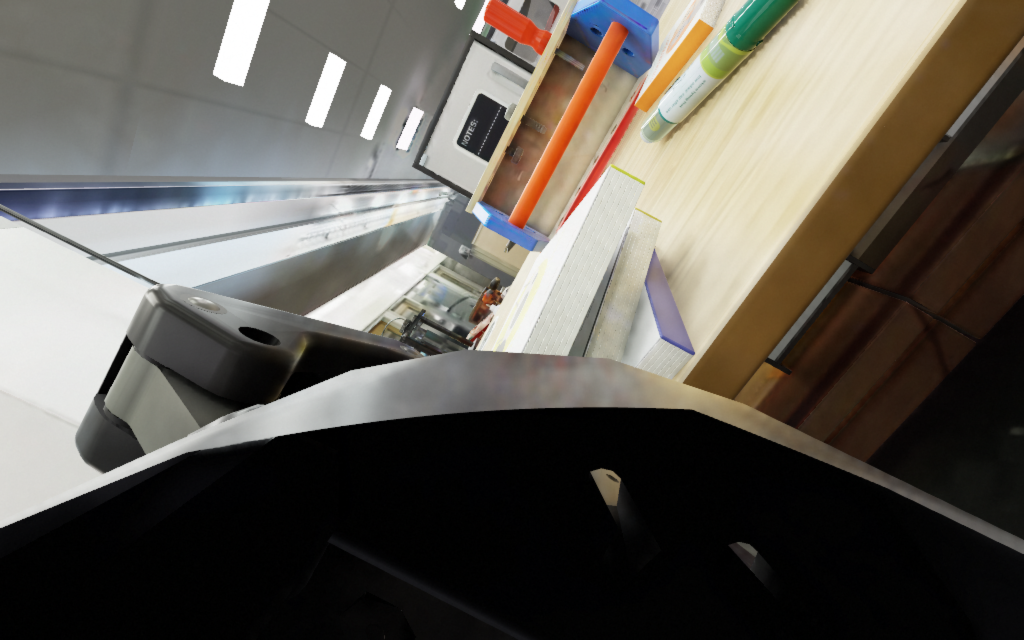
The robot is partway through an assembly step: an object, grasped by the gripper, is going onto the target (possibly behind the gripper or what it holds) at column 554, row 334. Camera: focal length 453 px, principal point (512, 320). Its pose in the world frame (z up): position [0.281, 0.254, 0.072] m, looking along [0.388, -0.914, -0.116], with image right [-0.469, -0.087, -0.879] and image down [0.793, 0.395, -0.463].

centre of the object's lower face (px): (551, 328)
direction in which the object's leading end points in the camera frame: [0.89, 0.46, 0.09]

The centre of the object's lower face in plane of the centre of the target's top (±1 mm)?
no
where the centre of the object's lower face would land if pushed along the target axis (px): (569, 337)
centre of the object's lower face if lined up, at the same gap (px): (539, 326)

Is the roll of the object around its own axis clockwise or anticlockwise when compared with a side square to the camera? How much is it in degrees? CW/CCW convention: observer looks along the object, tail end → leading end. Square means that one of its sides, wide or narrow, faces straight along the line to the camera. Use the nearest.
anticlockwise, 15°

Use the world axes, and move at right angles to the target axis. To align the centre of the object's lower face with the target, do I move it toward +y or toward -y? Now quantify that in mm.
-y, 24 mm

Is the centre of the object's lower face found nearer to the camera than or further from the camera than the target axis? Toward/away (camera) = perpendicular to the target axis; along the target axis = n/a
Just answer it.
nearer

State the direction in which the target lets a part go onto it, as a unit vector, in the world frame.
[0.00, 0.00, -1.00]

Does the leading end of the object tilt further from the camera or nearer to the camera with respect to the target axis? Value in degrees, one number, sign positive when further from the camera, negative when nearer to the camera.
-1

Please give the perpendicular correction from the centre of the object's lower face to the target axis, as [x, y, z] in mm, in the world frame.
[11.8, -24.3, 0.0]

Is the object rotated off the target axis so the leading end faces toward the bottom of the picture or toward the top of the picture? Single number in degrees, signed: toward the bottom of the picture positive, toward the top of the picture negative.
-1

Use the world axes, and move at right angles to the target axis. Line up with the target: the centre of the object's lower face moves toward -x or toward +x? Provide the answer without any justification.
+x

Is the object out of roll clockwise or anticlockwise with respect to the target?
clockwise
